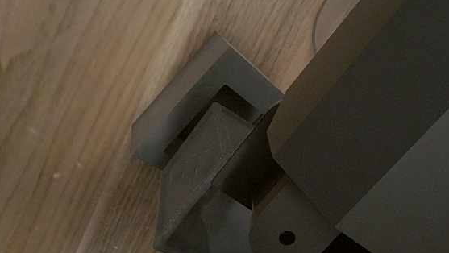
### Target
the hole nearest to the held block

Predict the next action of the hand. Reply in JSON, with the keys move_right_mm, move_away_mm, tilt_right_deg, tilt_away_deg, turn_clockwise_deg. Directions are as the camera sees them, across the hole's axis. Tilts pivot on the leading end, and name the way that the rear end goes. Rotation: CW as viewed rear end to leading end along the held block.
{"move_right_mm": 5.5, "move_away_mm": -1.9, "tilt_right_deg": 5, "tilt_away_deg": 8, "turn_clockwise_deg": 6}
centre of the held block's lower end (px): (225, 159)
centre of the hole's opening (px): (226, 140)
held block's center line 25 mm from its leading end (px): (231, 185)
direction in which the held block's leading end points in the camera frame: [-0.18, -0.35, 0.92]
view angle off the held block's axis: 34°
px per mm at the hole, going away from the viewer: 1.3
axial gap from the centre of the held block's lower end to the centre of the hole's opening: 1.34 cm
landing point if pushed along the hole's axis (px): (219, 146)
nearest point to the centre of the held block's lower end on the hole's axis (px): (232, 152)
